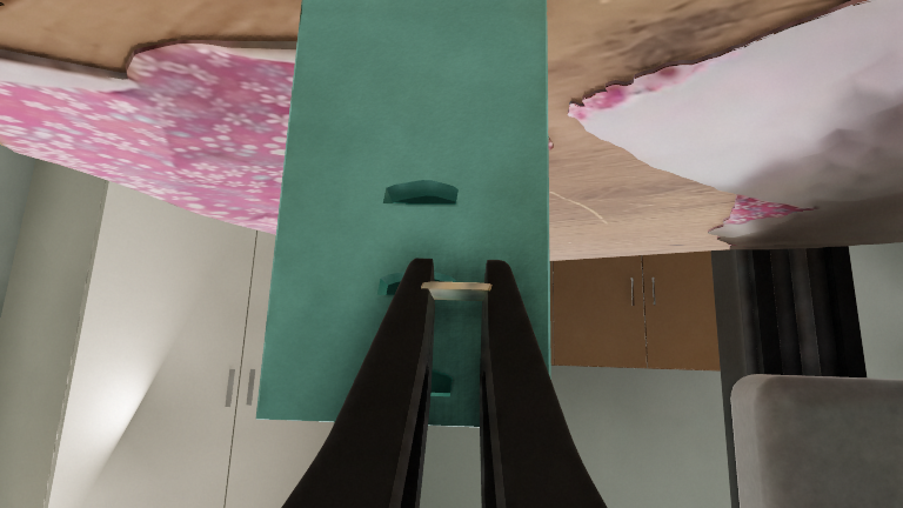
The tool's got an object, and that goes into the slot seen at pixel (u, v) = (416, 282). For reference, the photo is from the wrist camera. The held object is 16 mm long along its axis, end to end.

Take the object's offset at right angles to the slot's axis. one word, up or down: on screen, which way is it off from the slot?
down
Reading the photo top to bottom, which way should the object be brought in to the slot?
Toward the top
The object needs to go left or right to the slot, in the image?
Left
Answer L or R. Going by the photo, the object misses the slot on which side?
R
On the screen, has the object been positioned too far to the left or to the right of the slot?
It has been positioned too far to the right.
